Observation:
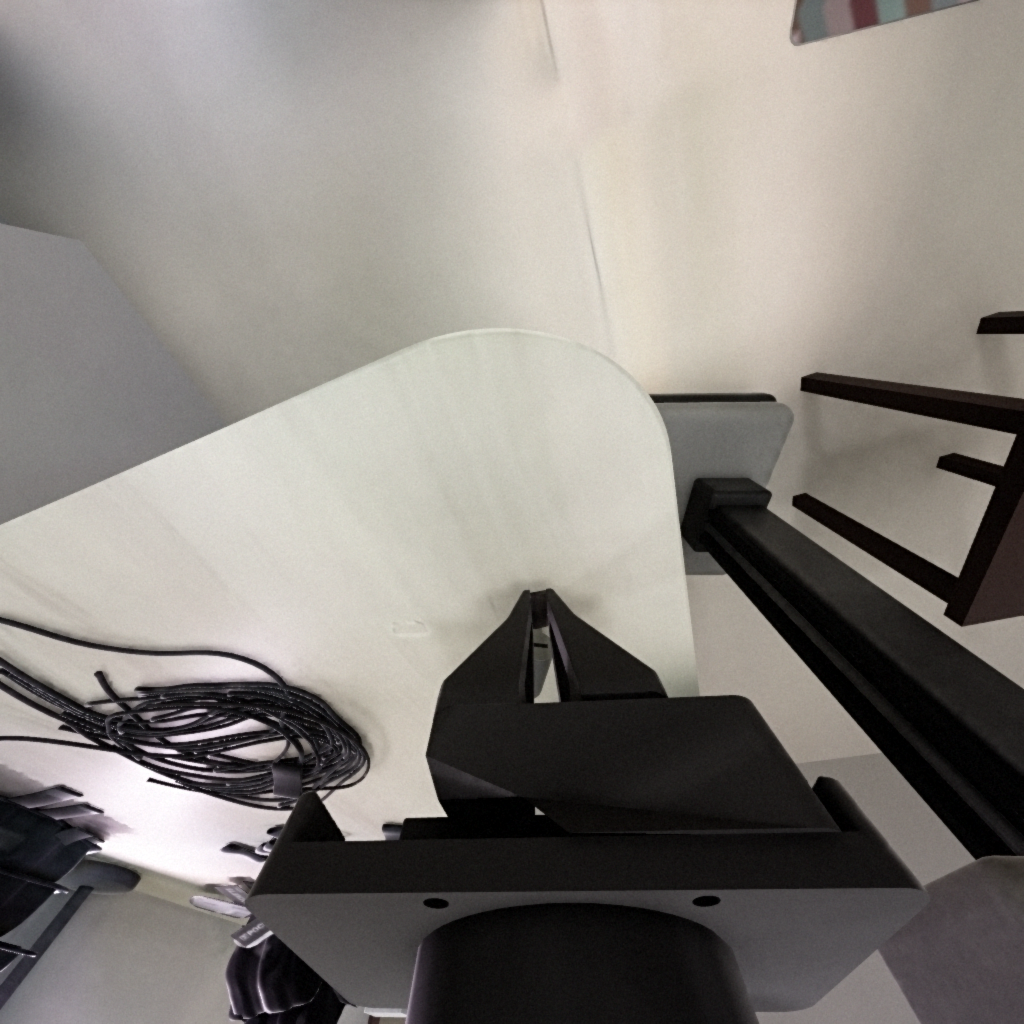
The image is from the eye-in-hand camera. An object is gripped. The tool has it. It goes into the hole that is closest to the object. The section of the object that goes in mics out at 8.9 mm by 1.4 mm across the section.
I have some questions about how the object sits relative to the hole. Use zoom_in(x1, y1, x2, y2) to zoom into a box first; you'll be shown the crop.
zoom_in(490, 580, 590, 680)
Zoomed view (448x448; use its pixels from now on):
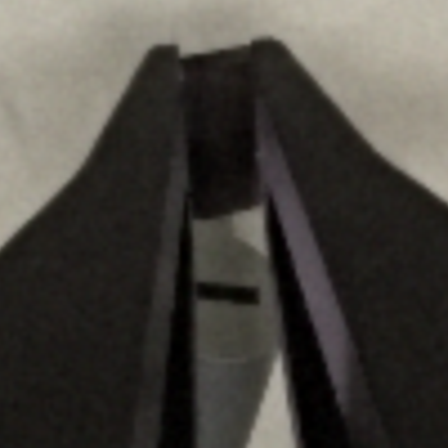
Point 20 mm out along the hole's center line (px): (252, 171)
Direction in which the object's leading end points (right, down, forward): [0.11, 0.93, 0.35]
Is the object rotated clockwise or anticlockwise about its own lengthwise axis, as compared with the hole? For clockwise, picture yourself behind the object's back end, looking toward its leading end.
Anticlockwise
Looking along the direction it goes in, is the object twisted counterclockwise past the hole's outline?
Yes.
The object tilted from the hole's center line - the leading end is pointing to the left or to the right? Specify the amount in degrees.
Right, 17°
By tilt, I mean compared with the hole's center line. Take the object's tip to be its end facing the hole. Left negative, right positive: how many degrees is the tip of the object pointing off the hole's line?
17°
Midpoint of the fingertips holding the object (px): (217, 88)
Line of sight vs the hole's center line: 40°
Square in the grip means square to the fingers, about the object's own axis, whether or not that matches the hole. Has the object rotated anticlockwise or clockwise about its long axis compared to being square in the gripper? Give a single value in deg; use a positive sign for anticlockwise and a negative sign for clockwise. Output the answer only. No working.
9
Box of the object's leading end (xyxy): [188, 200, 266, 223]
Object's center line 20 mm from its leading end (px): (212, 56)
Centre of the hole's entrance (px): (217, 292)
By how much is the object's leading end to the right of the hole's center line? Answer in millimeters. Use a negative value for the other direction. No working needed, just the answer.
-1
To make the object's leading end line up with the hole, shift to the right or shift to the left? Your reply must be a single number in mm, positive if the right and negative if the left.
1
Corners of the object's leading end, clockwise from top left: (188, 214), (263, 200), (266, 208), (190, 223)
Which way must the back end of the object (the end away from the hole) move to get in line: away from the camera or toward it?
Toward it
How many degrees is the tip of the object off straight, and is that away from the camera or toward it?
4°, toward the camera
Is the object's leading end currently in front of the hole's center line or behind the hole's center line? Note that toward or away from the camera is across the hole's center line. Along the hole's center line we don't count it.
In front
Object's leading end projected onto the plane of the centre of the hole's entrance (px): (199, 307)
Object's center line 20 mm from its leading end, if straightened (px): (265, 77)
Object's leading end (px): (227, 211)
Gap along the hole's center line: 16 mm
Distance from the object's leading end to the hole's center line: 3 mm
